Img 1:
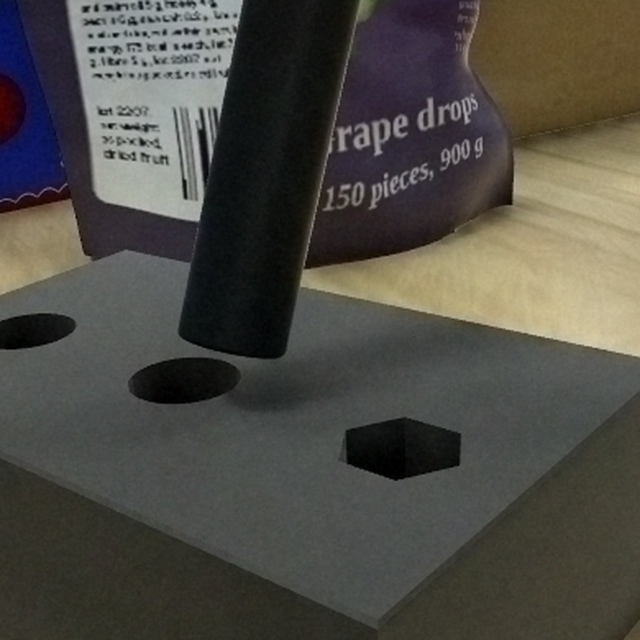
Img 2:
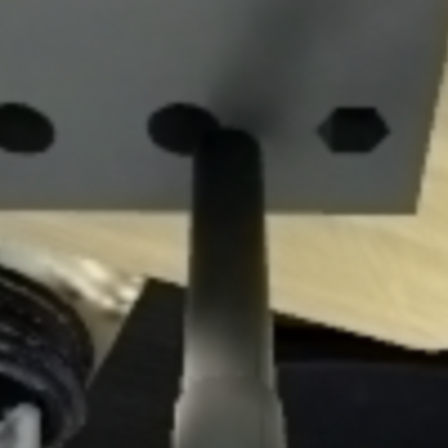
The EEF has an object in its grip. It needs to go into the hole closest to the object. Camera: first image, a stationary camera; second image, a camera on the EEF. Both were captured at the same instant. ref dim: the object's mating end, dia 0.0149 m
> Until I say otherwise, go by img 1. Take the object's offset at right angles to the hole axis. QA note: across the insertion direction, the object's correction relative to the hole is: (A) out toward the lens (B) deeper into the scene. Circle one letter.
B
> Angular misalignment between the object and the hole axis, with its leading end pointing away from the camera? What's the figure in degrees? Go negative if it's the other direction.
-12
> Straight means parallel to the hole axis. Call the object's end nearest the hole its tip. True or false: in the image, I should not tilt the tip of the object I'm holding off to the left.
True
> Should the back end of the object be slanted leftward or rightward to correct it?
It should be slanted leftward.
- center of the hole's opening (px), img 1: [184, 379]
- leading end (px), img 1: [230, 346]
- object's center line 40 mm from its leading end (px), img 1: [291, 49]
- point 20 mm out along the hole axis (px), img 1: [171, 246]
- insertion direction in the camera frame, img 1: [0.08, 0.94, 0.35]
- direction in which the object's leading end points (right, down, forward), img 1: [-0.20, 0.97, 0.13]
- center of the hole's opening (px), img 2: [184, 130]
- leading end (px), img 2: [227, 157]
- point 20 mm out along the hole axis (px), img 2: [178, 203]
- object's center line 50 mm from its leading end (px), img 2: [228, 296]
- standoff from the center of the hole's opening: 7.4 mm
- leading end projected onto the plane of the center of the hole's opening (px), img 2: [229, 131]
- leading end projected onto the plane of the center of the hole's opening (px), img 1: [234, 395]
